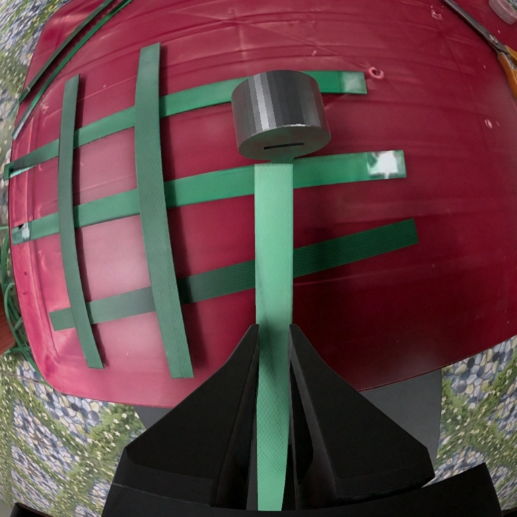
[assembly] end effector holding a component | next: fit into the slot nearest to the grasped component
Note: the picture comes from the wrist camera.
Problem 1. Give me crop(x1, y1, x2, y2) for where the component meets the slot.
crop(160, 120, 320, 280)
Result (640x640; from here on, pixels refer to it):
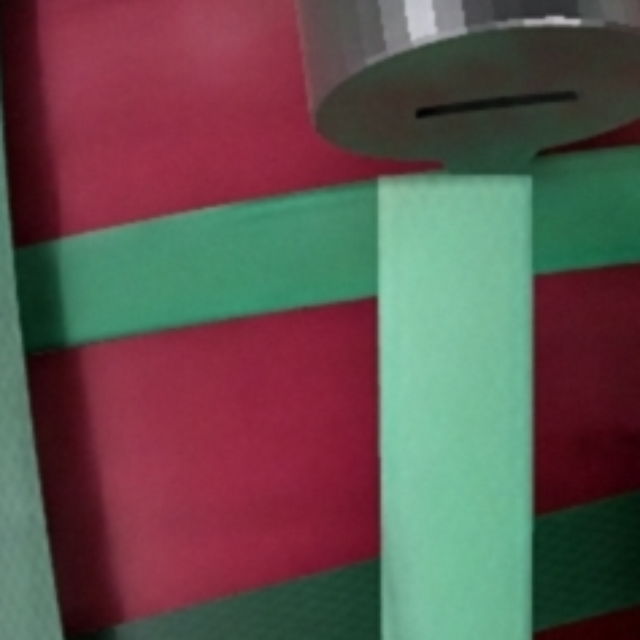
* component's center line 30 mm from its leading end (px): (458, 460)
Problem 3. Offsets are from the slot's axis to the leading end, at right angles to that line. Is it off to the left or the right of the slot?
left
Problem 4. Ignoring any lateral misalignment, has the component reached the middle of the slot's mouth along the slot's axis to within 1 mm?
no
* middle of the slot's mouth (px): (499, 102)
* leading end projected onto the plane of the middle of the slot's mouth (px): (442, 99)
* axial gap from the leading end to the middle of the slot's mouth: 8.9 mm
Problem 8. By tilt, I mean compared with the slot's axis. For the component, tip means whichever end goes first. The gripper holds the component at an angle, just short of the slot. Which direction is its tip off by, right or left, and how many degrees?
Right, 7.4 degrees
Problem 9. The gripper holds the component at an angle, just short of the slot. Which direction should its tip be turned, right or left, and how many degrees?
Left, 7.4 degrees
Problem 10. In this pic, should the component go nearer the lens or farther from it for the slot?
Farther
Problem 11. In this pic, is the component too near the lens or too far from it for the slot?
Too near
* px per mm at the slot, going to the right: 9.1
